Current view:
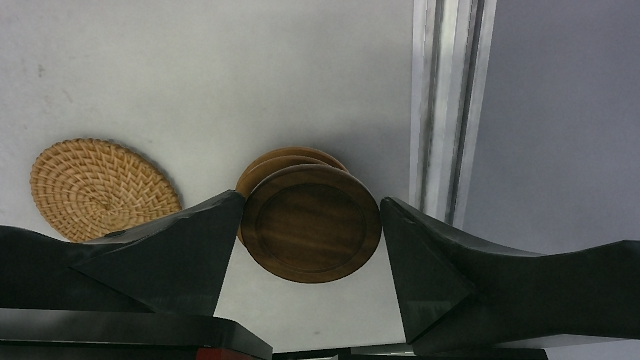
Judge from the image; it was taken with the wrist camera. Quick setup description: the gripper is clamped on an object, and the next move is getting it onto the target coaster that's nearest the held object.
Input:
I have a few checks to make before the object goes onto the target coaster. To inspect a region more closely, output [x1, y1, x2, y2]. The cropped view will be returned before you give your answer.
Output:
[160, 80, 440, 360]
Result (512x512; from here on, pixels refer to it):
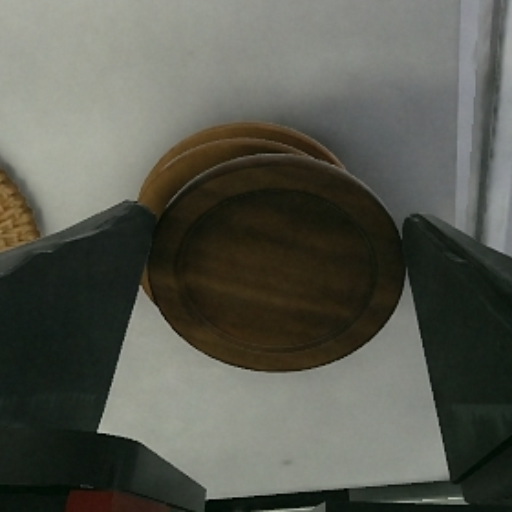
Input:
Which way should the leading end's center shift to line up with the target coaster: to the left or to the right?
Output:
Left
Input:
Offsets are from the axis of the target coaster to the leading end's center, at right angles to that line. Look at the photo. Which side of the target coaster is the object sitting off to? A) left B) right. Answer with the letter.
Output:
B
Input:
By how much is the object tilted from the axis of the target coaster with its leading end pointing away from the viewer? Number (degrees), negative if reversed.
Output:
-1.2
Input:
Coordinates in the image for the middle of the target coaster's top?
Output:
[248, 257]
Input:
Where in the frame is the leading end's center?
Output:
[277, 267]
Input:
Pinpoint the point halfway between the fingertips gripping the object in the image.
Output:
[278, 203]
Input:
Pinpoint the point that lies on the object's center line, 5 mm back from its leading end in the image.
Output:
[276, 275]
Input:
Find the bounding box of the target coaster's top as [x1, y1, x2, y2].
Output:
[127, 143, 366, 348]
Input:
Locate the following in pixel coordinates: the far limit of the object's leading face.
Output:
[266, 358]
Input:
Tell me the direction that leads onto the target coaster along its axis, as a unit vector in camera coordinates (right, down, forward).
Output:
[0.00, -0.41, 0.91]
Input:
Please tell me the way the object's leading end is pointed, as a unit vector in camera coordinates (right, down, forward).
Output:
[0.00, -0.43, 0.90]
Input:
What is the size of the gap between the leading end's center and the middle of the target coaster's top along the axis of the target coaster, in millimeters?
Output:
8
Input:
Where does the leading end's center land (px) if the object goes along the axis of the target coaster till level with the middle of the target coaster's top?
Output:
[277, 255]
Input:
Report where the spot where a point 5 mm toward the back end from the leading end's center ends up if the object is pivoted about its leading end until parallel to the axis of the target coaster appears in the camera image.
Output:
[276, 275]
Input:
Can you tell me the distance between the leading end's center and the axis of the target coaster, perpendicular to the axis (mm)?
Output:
11
